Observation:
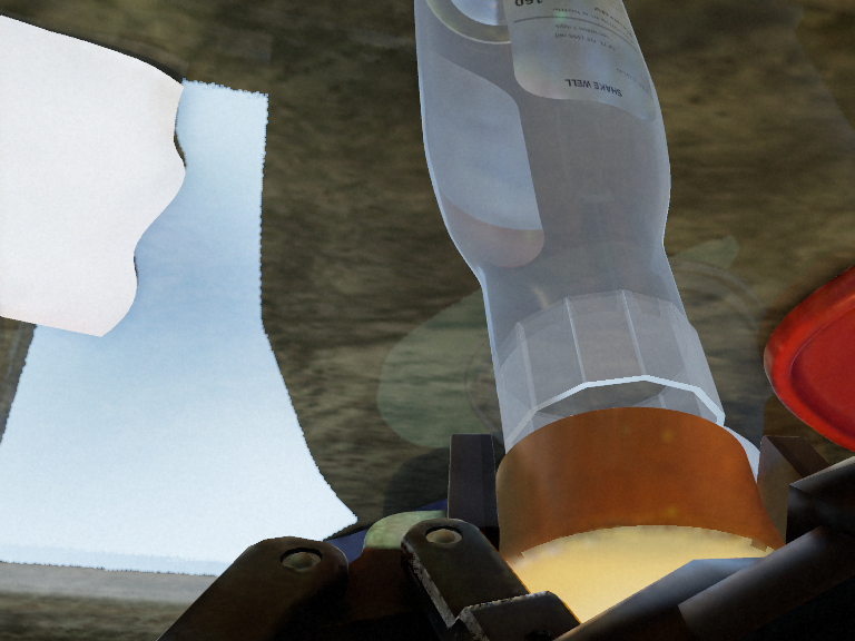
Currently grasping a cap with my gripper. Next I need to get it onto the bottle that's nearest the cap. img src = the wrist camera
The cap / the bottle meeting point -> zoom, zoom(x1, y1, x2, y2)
zoom(430, 251, 820, 641)
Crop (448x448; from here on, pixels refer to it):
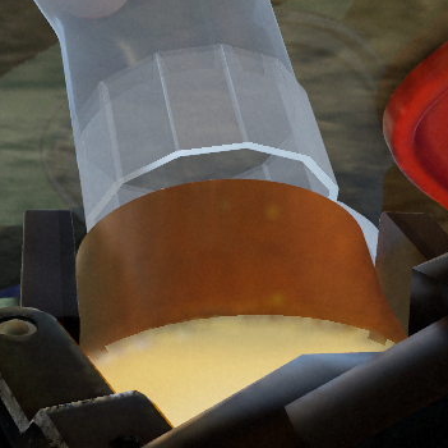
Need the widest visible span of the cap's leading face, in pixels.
289 px
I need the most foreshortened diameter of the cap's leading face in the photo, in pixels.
150 px
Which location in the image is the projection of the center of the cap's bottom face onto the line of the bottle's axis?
(219, 255)
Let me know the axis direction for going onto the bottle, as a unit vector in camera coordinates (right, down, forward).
[-0.05, -0.74, 0.67]
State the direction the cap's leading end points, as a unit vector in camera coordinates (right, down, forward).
[0.03, -0.76, 0.66]
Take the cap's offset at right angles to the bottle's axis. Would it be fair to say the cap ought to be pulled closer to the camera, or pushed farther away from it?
pulled
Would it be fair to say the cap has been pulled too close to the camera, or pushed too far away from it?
pushed
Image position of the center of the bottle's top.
(211, 221)
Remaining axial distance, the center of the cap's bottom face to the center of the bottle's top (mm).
6.3 mm
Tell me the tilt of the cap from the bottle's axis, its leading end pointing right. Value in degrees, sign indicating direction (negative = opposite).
5
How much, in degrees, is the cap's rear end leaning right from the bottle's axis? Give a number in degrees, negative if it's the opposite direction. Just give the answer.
-5
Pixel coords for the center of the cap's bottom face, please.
(218, 261)
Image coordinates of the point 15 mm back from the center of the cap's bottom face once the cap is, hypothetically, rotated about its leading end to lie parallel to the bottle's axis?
(238, 347)
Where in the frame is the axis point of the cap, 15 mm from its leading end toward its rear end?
(229, 348)
